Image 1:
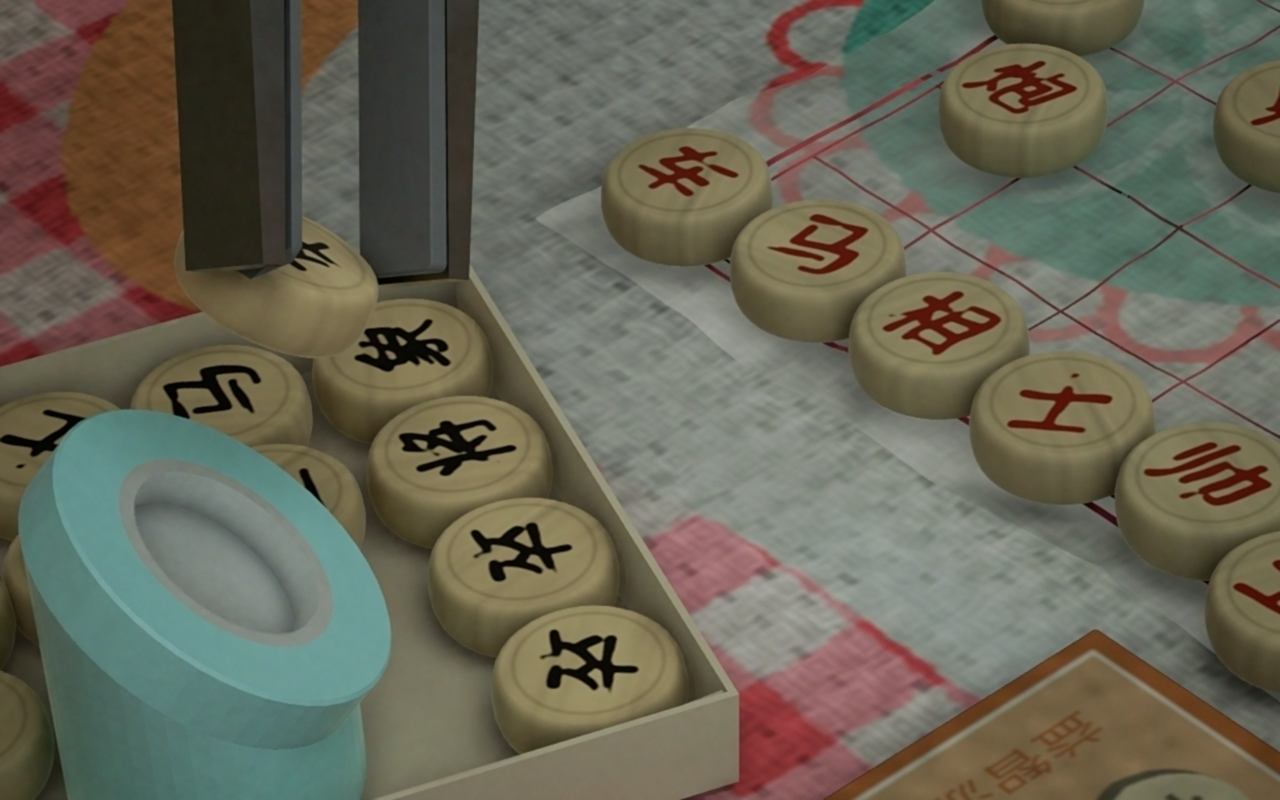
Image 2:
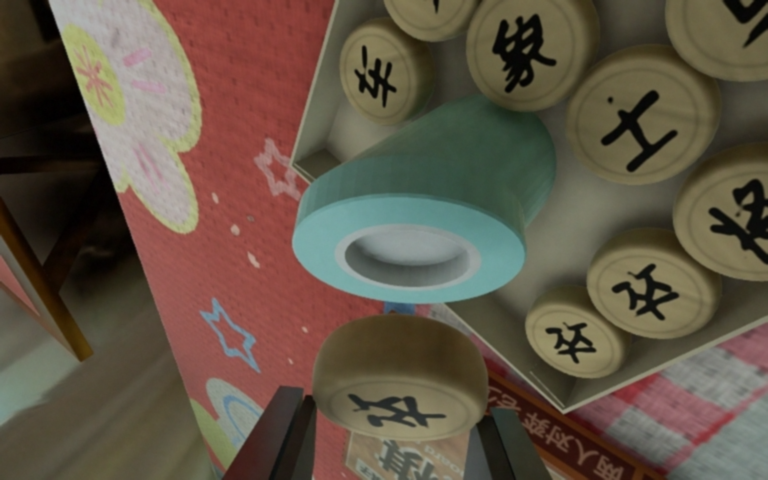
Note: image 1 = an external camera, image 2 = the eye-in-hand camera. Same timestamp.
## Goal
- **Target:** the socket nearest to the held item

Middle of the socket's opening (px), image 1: [227, 552]
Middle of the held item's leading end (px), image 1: [259, 310]
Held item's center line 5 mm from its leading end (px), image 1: [274, 280]
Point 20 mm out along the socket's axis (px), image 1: [303, 455]
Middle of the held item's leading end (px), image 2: [401, 351]
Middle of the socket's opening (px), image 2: [407, 261]
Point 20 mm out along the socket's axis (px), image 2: [402, 342]
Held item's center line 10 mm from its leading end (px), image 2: [397, 407]
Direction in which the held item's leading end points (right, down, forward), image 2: [0.09, -0.74, 0.67]
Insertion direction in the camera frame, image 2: [0.08, -0.87, 0.49]
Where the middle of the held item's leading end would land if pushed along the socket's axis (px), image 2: [409, 217]
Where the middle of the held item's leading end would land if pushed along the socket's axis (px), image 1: [155, 445]

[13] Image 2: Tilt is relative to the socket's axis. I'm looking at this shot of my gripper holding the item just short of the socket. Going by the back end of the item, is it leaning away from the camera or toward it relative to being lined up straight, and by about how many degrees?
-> Toward the camera, 13°

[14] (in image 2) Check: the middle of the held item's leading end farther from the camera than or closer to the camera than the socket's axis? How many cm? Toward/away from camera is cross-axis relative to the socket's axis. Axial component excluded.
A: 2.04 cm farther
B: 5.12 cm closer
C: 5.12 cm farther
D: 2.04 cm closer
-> D

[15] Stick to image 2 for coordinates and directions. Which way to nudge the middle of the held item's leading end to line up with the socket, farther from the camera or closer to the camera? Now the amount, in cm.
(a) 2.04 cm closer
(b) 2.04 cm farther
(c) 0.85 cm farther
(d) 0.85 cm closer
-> b
